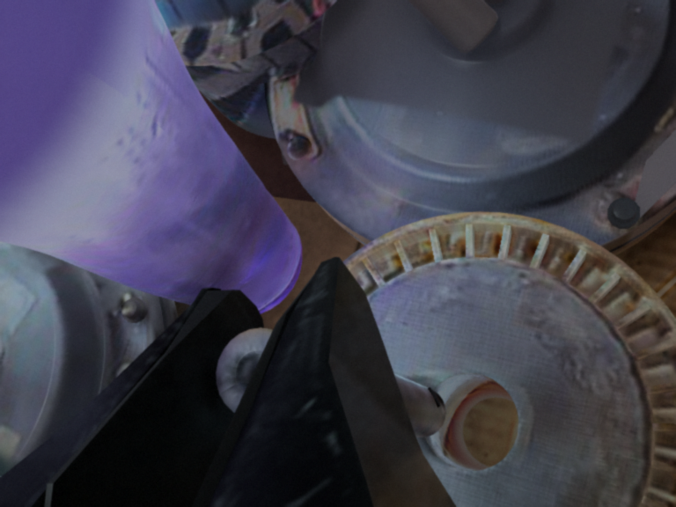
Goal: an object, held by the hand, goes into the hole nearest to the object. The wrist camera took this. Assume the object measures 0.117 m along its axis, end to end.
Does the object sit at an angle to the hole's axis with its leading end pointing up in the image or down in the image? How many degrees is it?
Up, 1°
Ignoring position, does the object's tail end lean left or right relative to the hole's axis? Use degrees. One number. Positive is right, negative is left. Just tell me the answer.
0
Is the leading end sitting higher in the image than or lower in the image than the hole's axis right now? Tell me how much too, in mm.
Higher, 2.3 mm
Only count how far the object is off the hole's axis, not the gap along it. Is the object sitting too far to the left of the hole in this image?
Yes
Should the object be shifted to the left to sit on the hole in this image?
No
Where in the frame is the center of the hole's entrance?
(469, 421)
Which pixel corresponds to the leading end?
(421, 411)
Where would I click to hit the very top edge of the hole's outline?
(467, 372)
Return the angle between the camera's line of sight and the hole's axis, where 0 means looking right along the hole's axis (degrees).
8°
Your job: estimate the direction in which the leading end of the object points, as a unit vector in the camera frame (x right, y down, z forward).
[0.29, 0.25, 0.92]
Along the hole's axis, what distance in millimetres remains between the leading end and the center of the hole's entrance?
Can't tell exactly when looking along the axis: probably 6 to 29 mm. A side view would settle it.
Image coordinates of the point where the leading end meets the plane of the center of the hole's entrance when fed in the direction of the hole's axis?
(427, 413)
